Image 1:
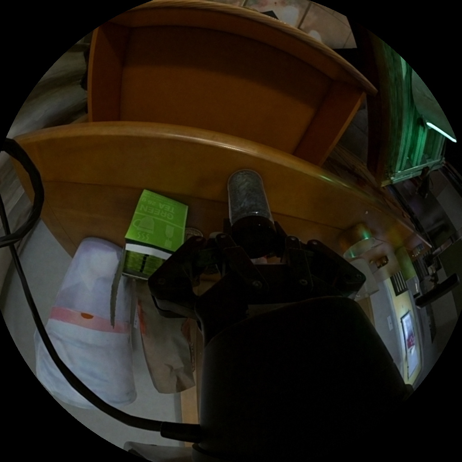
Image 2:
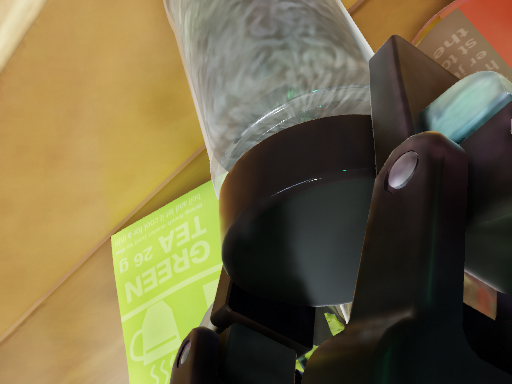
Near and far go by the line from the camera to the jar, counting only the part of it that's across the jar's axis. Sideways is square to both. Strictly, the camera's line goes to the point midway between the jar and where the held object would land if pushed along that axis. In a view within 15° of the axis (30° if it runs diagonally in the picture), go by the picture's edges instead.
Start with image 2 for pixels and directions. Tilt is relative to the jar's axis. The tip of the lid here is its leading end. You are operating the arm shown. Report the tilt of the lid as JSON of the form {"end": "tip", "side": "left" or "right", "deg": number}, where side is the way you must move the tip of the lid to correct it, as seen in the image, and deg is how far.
{"end": "tip", "side": "left", "deg": 8.5}
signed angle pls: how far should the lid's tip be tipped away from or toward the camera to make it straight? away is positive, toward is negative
-7.6°
